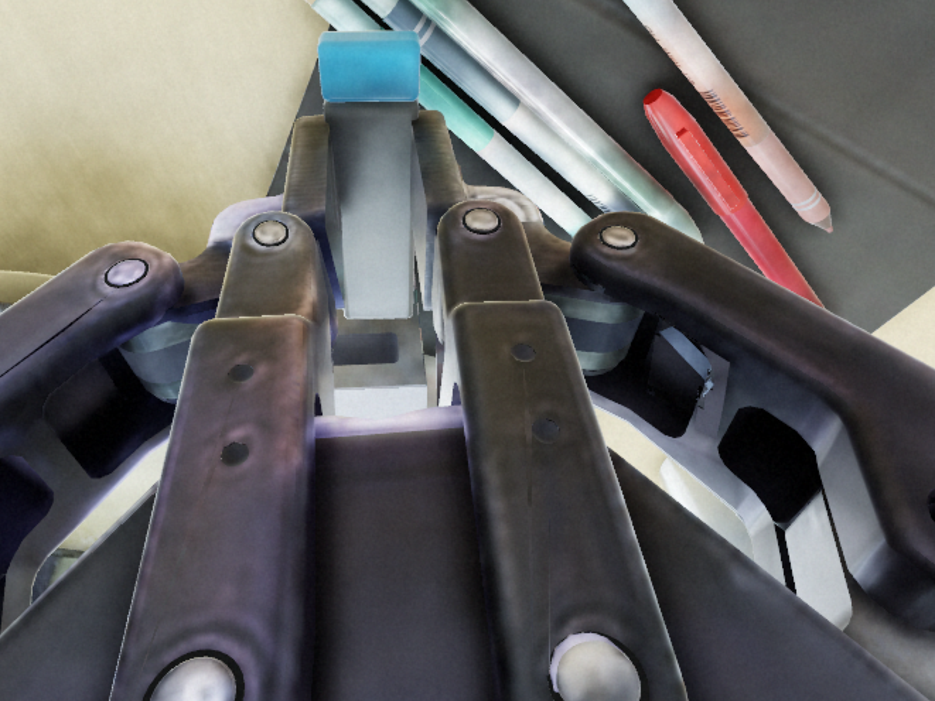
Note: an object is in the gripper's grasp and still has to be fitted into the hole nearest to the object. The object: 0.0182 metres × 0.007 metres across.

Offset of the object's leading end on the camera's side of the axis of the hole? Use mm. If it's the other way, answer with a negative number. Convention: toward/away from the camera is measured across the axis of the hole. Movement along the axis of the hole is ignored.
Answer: -1.6

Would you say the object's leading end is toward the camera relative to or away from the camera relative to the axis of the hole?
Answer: Away

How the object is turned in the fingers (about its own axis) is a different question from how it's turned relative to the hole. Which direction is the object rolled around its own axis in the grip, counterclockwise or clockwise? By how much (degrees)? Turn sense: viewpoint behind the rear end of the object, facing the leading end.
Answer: Clockwise, 2°

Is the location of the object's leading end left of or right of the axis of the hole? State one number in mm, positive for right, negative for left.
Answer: 6.6

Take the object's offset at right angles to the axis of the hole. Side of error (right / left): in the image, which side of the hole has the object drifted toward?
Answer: Right

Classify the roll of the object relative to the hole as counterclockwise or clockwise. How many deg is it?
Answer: Clockwise, 1°

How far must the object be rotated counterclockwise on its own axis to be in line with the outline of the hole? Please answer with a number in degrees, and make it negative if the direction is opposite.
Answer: 1

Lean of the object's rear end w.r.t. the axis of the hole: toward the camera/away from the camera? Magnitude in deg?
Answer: Toward, 7°

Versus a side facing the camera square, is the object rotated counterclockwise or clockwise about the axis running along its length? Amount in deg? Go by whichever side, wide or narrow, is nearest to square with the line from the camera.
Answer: Clockwise, 1°

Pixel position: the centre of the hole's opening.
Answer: [356, 348]

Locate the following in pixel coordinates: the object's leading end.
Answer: [378, 311]

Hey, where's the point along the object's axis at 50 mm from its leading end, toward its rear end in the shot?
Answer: [372, 145]

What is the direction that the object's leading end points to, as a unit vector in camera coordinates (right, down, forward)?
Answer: [0.00, 0.68, 0.74]

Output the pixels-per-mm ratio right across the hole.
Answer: 3.6

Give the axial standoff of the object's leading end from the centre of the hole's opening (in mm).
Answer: 11.9 mm

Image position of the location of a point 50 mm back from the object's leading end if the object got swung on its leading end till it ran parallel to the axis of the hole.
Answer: [370, 131]

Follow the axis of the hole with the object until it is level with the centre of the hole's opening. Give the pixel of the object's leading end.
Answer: [379, 343]
